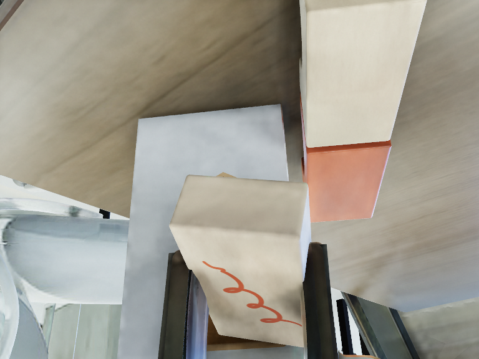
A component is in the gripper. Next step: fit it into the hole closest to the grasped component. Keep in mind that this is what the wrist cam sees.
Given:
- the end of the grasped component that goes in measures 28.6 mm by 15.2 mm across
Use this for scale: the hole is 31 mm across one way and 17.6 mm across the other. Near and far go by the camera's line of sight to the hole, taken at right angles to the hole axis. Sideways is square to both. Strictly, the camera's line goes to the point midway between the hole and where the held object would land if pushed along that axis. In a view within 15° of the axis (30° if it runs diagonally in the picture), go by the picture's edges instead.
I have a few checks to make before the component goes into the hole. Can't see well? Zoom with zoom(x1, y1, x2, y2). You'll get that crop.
zoom(120, 69, 410, 359)
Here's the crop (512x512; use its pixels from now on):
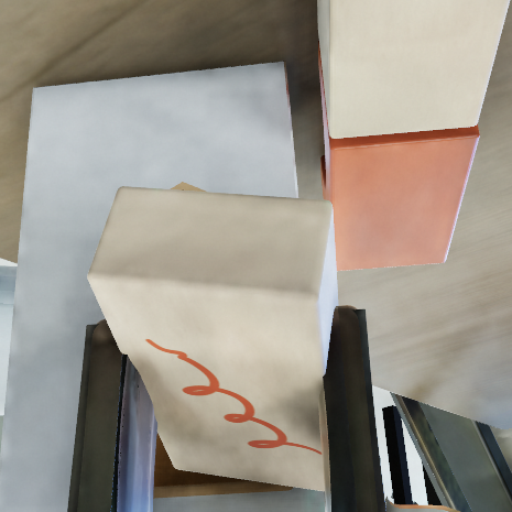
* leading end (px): (260, 440)
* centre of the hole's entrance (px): (186, 434)
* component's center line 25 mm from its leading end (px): (243, 373)
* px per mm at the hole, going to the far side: 5.4
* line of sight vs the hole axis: 17°
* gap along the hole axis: 3 mm
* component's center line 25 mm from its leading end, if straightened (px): (246, 400)
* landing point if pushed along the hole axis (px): (261, 444)
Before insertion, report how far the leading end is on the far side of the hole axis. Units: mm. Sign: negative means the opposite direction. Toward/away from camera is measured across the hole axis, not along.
-8
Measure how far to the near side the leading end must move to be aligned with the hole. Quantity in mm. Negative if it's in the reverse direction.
-8
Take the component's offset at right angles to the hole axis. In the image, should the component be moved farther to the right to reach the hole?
No
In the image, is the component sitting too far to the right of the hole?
Yes
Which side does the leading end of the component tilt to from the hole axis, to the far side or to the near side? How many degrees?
near side, 10°
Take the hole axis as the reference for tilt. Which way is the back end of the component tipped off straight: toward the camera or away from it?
The back end is tipped away from the camera.
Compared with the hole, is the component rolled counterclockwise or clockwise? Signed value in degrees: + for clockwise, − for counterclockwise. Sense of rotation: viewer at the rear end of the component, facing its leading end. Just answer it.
12
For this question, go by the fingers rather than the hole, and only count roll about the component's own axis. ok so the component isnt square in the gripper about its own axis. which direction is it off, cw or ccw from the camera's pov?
cw
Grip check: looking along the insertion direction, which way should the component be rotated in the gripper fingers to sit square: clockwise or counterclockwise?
Counterclockwise
